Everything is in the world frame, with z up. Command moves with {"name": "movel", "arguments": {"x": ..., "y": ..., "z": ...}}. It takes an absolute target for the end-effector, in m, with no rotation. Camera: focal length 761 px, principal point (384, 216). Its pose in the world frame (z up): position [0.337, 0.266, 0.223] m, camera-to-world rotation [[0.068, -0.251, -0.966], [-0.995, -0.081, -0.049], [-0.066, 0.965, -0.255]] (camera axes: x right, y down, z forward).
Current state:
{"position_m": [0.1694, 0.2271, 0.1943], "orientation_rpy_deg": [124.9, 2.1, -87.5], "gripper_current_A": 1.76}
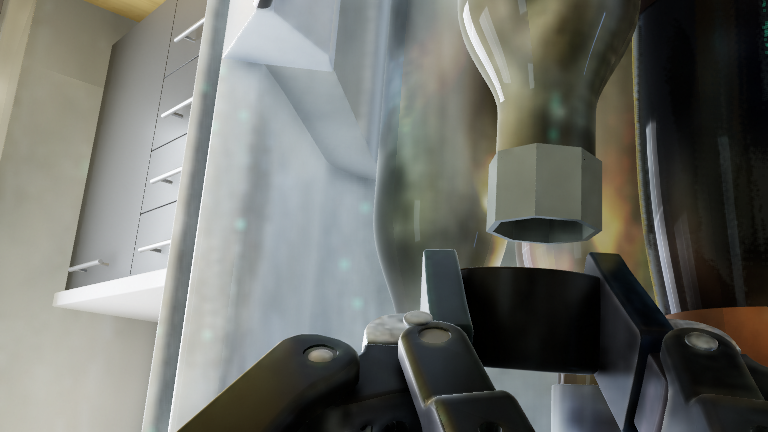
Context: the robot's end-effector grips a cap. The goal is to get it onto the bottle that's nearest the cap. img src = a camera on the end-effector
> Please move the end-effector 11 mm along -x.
{"name": "movel", "arguments": {"x": 0.1584, "y": 0.2271, "z": 0.1943}}
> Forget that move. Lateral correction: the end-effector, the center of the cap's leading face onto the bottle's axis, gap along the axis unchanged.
{"name": "movel", "arguments": {"x": 0.1628, "y": 0.2222, "z": 0.1943}}
